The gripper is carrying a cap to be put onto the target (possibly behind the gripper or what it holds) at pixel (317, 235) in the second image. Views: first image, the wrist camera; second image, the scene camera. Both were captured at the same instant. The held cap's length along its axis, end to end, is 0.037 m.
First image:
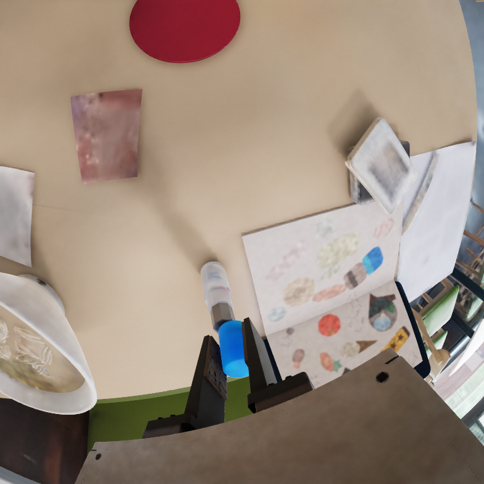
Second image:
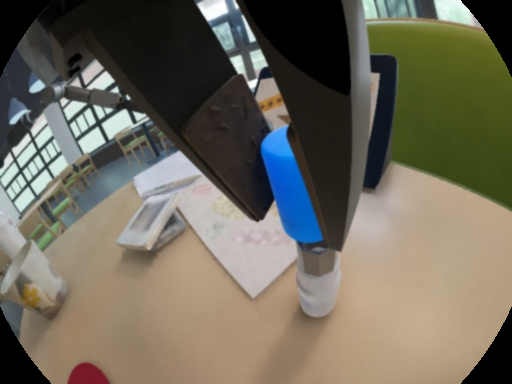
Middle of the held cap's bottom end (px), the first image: (233, 331)
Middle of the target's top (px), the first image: (224, 326)
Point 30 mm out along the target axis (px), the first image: (232, 356)
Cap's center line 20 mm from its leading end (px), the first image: (237, 350)
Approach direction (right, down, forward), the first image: [-0.22, -0.45, 0.87]
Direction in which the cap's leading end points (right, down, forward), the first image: [-0.16, -0.41, 0.90]
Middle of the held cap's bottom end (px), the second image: (310, 218)
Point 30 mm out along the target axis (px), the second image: (313, 174)
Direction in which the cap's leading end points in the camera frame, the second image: [0.26, 0.73, 0.63]
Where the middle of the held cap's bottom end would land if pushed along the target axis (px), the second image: (310, 226)
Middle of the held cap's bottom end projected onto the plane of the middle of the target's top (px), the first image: (232, 326)
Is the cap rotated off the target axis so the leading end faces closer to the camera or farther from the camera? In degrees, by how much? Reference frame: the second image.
4.3 degrees farther
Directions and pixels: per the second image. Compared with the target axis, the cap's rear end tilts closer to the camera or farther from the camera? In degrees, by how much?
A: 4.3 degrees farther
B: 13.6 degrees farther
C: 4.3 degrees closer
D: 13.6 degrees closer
C
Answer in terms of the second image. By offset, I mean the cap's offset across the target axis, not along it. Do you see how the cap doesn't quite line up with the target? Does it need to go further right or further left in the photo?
It needs to go further right.
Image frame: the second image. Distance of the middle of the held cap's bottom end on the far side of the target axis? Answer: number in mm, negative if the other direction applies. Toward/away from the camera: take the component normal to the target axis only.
+5.4
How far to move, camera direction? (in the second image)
5.4 mm toward the camera.
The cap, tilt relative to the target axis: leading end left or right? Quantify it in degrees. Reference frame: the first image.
3.0 degrees right
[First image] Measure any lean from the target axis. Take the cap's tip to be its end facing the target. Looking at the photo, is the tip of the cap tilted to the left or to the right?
To the right.
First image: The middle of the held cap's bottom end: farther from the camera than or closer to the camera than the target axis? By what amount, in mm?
1.9 mm farther
